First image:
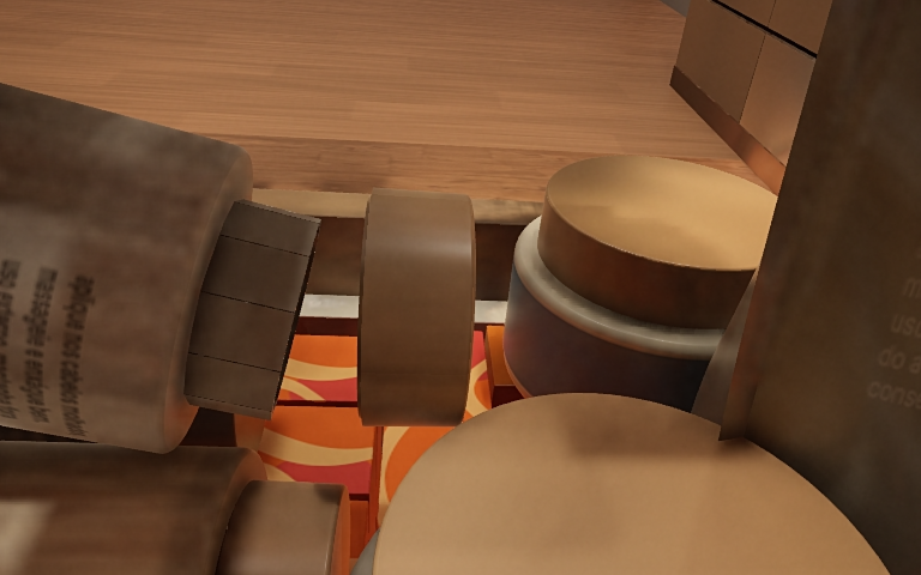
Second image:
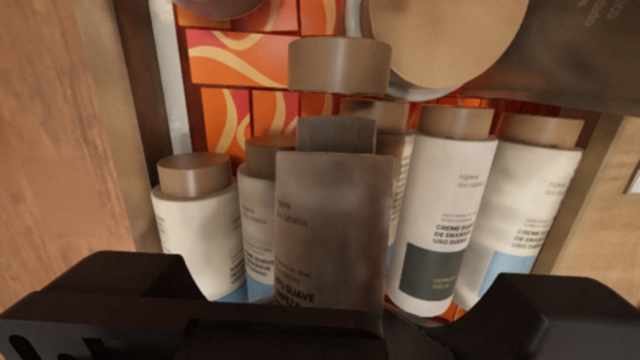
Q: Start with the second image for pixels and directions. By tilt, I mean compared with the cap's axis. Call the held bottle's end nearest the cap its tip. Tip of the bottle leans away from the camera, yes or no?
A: Yes
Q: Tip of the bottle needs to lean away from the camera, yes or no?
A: No
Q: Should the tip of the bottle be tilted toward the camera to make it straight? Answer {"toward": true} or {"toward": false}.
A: {"toward": true}
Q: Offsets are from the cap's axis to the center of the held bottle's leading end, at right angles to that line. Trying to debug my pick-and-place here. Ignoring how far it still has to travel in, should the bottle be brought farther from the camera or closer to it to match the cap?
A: Closer
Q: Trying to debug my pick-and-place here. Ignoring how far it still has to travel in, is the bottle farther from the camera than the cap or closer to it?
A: Farther
